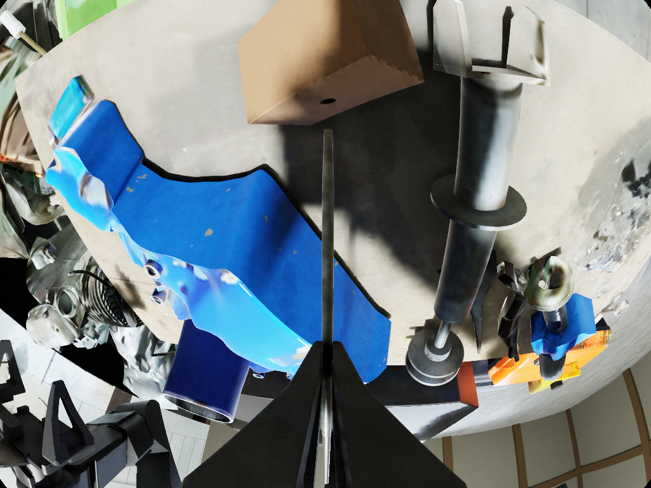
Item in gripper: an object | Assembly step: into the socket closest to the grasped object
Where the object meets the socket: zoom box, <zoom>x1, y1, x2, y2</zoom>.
<zoom>270, 70, 410, 210</zoom>
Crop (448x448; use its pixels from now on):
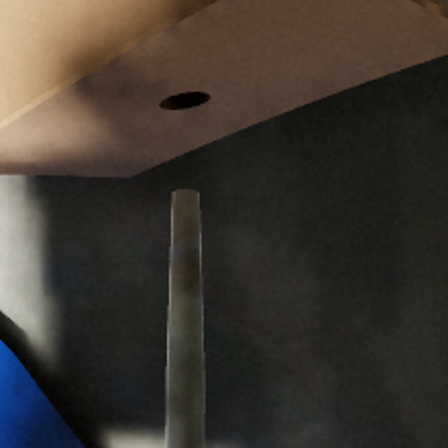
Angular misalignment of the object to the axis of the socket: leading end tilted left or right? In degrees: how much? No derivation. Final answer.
right, 10°
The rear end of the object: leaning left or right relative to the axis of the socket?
left
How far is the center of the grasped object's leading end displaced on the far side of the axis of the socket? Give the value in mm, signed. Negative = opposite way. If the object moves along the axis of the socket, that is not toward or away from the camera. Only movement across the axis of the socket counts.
-0.5
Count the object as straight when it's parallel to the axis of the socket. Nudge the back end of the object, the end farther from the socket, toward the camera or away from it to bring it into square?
Away from it
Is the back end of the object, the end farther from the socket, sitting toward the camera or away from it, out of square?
Toward the camera
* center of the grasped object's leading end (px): (185, 192)
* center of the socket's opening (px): (185, 101)
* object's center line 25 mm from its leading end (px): (185, 410)
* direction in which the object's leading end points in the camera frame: [0.00, -0.99, -0.11]
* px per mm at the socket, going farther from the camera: 2.7
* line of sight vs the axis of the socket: 71°
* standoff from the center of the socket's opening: 11.2 mm
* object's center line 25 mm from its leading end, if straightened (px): (224, 407)
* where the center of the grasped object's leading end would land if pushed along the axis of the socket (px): (168, 102)
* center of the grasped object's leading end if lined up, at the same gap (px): (202, 190)
